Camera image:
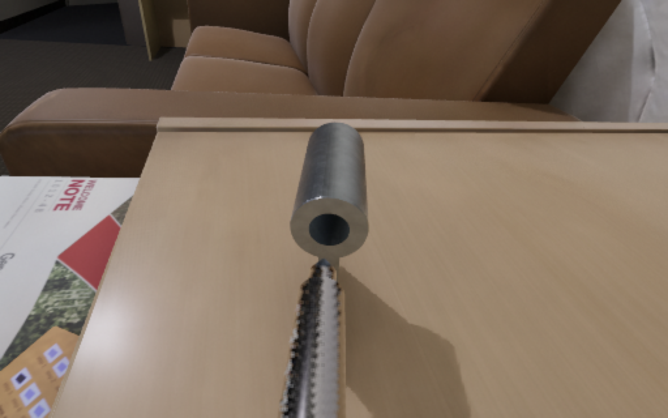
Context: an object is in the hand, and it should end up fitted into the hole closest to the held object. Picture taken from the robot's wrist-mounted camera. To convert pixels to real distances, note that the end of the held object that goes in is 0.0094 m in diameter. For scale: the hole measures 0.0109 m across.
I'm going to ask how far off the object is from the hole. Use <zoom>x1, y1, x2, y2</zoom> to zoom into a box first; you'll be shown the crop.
<zoom>160, 168, 410, 418</zoom>
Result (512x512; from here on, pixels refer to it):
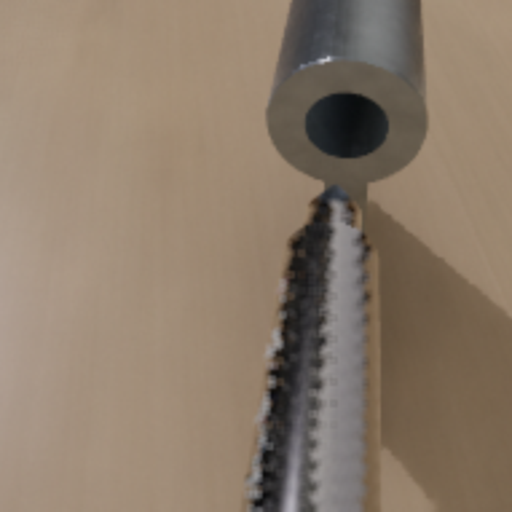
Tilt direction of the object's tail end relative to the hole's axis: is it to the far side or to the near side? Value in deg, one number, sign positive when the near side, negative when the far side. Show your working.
If it were straight, the object would be seen about 44° from end-on
It's seen about 35° from end-on
Its tail end leans 44 - 35 = 9° to the near side, so its leading end points to the far side
=> 9
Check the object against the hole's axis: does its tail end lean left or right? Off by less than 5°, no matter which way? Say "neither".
neither
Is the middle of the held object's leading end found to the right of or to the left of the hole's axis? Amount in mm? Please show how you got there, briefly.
Leading end at [335, 189], hole at [346, 126]
Gap along the axis ≈ 14.7 mm
Pushed straight in, it lands at [342, 108]
Its miss has a component of 5.5 px left
Scale that way ≈ 7.8 px/mm
Offset = 5.5 / 7.8 = 0.7 mm
=> 0.7 mm left
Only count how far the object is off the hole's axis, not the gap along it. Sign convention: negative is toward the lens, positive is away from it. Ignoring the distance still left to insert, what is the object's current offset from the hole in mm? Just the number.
-2.9
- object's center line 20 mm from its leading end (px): [325, 321]
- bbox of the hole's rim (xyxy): [304, 92, 388, 158]
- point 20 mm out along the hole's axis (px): [337, 244]
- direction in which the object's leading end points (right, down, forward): [0.02, -0.45, 0.89]
